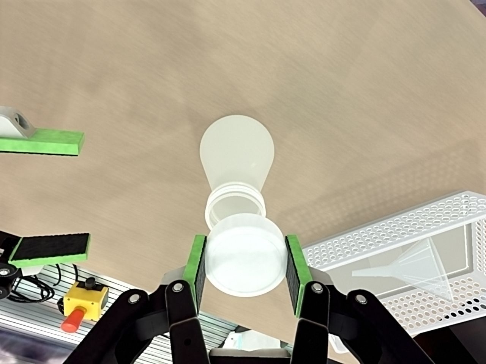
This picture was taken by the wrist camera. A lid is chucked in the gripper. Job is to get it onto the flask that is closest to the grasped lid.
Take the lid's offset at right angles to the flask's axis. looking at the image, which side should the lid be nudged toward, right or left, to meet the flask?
left
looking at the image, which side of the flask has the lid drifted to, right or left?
right
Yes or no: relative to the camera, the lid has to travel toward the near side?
Yes
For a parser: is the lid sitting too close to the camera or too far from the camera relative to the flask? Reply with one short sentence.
It is too far from the camera.
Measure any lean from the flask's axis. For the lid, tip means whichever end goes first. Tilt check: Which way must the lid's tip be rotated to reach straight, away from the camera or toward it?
The tip must be rotated 5° toward the camera.
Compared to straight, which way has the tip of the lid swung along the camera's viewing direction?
Away from the camera
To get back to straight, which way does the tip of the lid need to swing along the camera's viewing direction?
Toward the camera
